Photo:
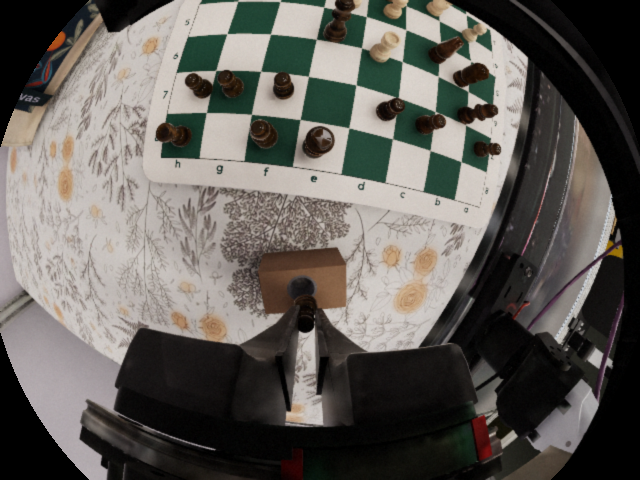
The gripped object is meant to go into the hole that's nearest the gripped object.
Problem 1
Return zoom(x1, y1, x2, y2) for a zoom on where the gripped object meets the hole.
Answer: zoom(240, 250, 340, 350)
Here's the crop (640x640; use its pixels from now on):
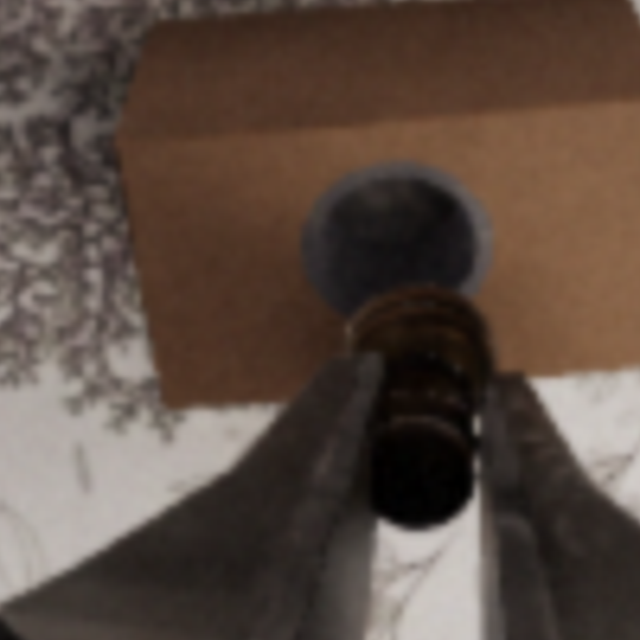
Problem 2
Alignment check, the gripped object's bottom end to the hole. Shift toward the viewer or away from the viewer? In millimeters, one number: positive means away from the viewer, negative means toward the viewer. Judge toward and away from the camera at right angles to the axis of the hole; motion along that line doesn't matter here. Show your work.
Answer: Leading end at [421, 348], hole at [397, 248]
Gap along the axis ≈ 8.6 mm
Pushed straight in, it lands at [417, 307]
Its miss has a component of 60.6 px away from the viewer
Scale that way ≈ 7.65 px/mm
Offset = 60.6 / 7.65 = 7.9 mm
Answer: -7.9
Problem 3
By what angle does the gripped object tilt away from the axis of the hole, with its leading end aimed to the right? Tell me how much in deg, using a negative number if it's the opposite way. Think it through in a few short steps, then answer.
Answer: Leading end at [421, 348]
20 mm back along its center line: [417, 452]
If it were straight, that would be at [433, 462]
The difference has a component of 14.3 px to the left
At about 10.47 px/mm, that's 14.3 / 10.47 = 1.4 mm
Its rear end leans asin(1.4 / 20) = 4° that way, so its leading end points to the right
Answer: 4
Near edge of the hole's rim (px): [391, 177]
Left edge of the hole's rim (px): [317, 254]
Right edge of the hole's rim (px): [477, 241]
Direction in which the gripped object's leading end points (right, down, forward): [-0.04, -0.25, 0.97]
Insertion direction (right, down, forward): [-0.11, -0.30, 0.95]
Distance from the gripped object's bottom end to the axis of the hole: 8.1 mm
